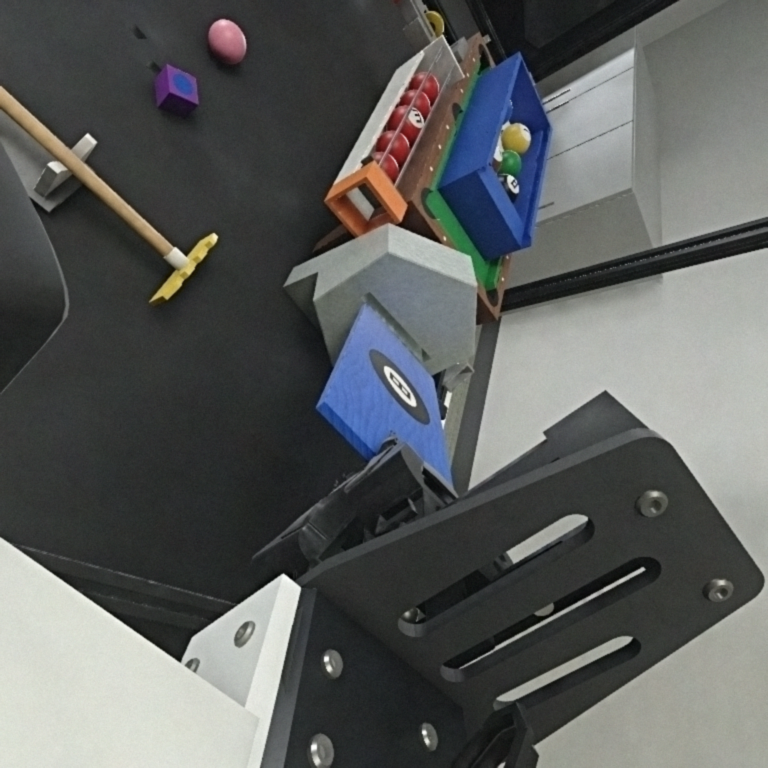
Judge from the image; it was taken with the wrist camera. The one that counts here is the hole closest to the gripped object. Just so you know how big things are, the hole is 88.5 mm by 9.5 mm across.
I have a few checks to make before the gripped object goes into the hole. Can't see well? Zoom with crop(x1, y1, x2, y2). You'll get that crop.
crop(190, 210, 610, 630)
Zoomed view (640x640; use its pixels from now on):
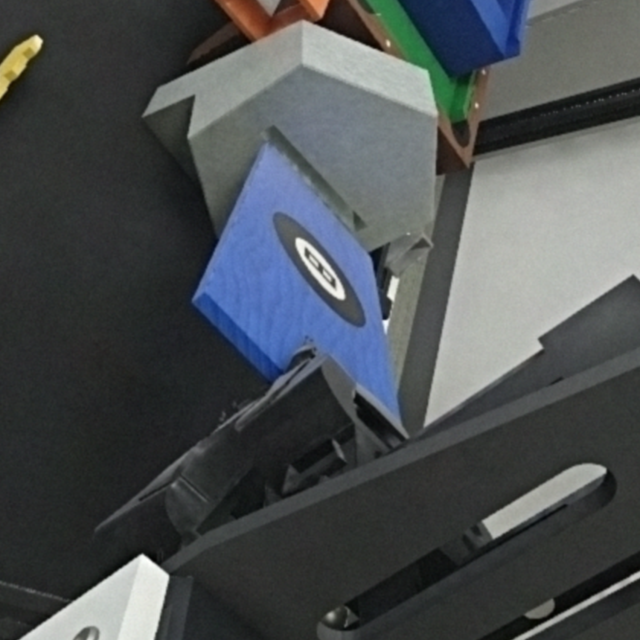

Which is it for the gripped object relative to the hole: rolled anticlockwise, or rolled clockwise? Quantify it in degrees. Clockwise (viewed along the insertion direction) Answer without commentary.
Anticlockwise, 5°

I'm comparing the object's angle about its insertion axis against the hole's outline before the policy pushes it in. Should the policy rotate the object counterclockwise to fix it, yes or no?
No.

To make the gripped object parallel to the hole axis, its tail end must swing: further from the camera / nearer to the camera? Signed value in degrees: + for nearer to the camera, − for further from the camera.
-27

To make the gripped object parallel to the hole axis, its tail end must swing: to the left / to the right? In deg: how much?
Right, 1°
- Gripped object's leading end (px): (318, 204)
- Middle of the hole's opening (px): (317, 183)
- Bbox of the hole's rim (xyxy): [259, 124, 368, 233]
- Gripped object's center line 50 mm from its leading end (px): (317, 234)
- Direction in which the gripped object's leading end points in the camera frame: [0.04, -0.36, 0.93]
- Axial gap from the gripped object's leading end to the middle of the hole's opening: 16.6 mm
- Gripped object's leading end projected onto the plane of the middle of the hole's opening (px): (317, 183)
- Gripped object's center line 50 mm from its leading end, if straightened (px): (319, 275)
